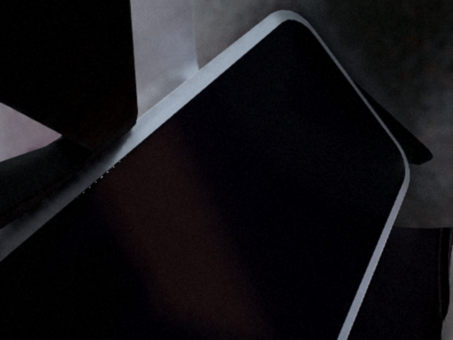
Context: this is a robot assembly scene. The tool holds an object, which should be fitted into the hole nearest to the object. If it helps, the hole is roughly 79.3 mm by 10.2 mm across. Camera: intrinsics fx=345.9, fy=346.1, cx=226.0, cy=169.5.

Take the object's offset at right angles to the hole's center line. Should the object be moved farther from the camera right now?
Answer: Yes

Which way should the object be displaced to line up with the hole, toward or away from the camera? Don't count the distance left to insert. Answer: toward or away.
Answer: away

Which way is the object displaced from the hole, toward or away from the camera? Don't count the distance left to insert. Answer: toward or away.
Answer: toward

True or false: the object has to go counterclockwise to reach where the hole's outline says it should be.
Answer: True.

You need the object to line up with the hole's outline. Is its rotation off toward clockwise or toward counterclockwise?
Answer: It's off toward clockwise.

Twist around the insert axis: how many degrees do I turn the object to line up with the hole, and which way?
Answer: 11°, counterclockwise
